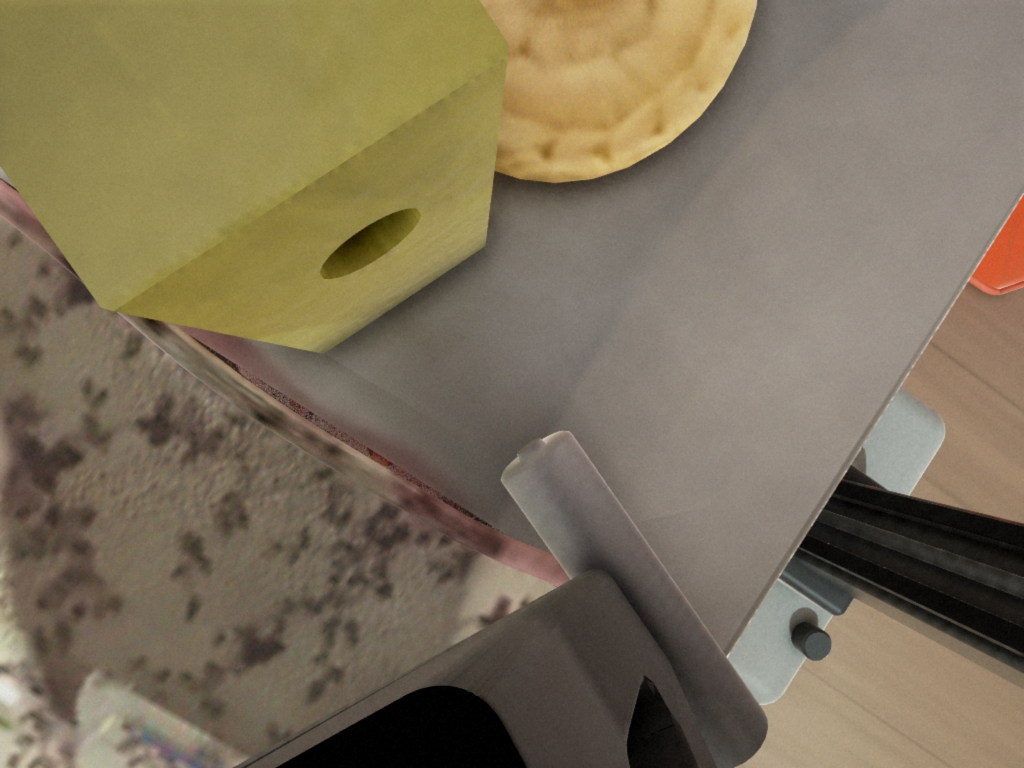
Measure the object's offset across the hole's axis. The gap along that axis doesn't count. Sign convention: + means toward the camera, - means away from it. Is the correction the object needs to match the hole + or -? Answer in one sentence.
The correction is -.

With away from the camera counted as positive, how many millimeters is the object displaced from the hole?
-7.0 mm

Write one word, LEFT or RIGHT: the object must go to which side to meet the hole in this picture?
LEFT

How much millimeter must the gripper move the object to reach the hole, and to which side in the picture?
1.9 mm to the left

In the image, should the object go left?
Yes
